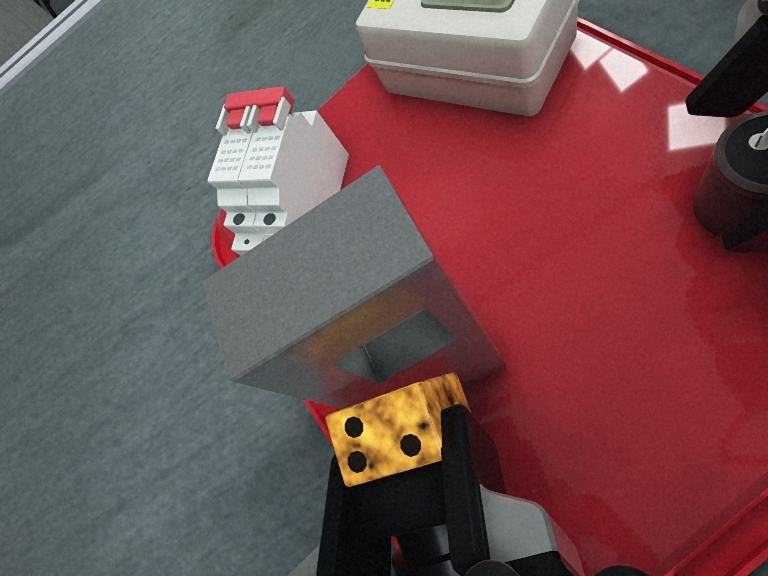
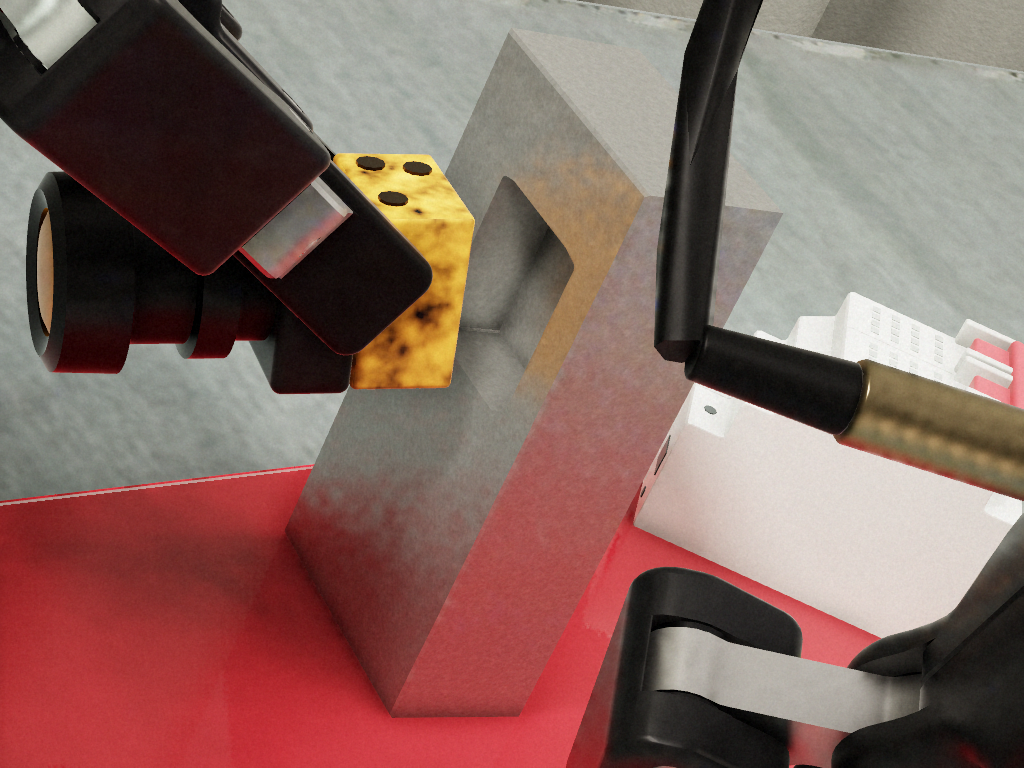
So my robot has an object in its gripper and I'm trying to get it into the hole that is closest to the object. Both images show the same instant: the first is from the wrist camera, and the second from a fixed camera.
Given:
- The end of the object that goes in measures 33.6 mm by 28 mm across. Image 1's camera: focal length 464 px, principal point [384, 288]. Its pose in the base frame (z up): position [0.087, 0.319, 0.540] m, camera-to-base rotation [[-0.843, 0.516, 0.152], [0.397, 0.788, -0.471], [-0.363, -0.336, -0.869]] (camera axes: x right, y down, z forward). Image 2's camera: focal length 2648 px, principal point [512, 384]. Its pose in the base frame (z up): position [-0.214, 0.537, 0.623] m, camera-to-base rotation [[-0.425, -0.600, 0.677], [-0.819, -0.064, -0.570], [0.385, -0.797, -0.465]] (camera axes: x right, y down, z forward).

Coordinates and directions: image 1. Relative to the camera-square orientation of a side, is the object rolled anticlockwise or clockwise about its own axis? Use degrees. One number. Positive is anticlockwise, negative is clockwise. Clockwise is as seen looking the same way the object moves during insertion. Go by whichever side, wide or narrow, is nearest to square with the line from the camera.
24
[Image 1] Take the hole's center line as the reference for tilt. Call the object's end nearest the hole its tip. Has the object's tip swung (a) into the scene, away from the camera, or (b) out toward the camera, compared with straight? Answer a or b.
b
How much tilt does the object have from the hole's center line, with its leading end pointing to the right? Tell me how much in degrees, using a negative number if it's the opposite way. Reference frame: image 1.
6
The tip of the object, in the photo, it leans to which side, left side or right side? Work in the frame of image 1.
right
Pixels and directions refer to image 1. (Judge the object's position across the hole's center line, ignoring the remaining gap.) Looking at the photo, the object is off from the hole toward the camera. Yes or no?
No
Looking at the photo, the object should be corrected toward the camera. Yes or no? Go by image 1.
Yes
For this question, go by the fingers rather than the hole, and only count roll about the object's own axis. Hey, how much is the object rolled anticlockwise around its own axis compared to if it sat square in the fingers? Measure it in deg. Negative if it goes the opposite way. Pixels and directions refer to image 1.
0
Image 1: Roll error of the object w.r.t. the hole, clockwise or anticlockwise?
anticlockwise
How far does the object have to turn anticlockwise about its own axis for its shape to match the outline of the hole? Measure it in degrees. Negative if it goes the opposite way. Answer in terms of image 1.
-9
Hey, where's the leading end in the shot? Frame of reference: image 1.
[394, 392]
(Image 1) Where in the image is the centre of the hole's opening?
[399, 350]
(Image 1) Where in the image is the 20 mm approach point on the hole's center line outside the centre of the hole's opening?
[430, 414]
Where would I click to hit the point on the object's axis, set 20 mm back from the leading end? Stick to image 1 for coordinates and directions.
[419, 464]
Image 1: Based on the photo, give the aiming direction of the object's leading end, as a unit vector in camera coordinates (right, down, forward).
[-0.32, -0.92, 0.24]
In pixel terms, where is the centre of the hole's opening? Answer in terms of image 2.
[502, 295]
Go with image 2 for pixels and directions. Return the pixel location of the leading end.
[441, 270]
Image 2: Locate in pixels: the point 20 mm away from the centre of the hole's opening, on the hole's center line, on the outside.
[407, 286]
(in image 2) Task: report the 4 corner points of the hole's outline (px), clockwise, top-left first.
[505, 170], [577, 262], [499, 422], [433, 326]
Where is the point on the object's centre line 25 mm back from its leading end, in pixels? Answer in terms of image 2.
[304, 270]
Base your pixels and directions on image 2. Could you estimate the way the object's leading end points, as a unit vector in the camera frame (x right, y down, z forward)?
[0.94, -0.02, 0.33]
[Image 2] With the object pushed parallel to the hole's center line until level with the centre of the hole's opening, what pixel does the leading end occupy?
[488, 275]
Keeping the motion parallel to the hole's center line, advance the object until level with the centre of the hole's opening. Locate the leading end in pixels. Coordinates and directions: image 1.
[380, 361]
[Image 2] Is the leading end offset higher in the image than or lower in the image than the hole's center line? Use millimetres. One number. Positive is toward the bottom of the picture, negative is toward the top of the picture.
-3.4
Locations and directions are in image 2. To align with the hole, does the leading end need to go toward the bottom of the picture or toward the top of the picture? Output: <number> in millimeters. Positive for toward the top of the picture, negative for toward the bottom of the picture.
-3.4
